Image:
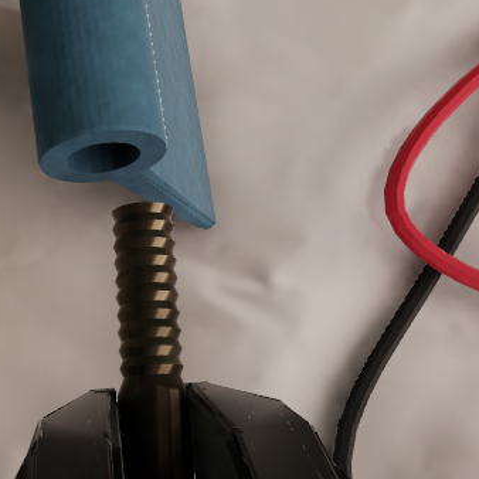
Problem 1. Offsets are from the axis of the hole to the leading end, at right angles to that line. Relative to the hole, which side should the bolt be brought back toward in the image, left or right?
Left
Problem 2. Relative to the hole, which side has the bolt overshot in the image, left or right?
Right
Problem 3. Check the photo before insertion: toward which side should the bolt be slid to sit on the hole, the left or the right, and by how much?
The left, 4.2 mm
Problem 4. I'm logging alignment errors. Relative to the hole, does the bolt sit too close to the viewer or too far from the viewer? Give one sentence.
It sits too far from the viewer.
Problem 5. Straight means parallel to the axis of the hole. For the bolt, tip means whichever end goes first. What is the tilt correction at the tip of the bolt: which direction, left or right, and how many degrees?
Left, 4°
